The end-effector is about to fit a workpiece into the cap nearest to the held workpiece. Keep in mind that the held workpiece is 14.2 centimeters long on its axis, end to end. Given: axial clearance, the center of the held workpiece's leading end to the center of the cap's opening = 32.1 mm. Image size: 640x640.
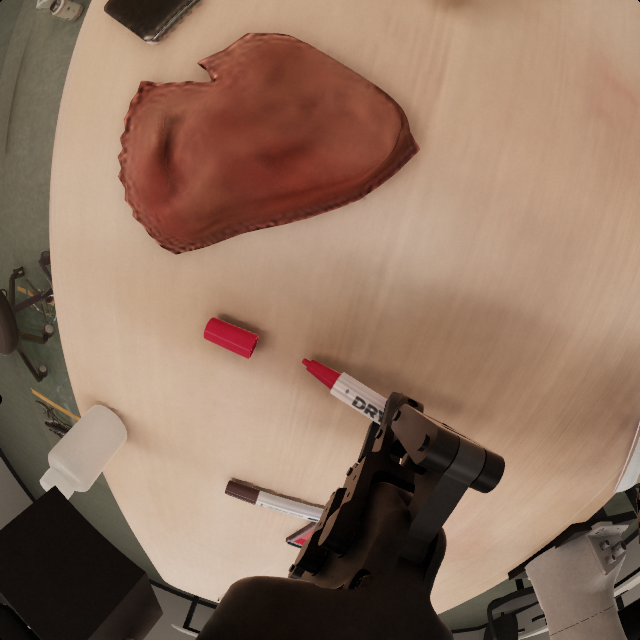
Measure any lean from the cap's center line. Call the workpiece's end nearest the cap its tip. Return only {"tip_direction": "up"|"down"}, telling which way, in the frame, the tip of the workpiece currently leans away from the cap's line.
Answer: {"tip_direction": "up"}
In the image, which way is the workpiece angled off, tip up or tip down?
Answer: Tip up
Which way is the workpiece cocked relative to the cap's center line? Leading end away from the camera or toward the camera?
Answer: Away
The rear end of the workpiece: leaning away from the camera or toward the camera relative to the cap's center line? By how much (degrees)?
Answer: Toward, 17°
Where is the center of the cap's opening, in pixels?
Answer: (253, 347)
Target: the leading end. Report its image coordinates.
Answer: (303, 360)
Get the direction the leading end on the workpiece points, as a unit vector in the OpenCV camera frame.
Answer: [-0.82, -0.50, 0.28]
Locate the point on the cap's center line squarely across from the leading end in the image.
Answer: (300, 366)
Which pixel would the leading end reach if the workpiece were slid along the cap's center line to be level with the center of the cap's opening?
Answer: (256, 341)
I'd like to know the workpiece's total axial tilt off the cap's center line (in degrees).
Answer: 21°
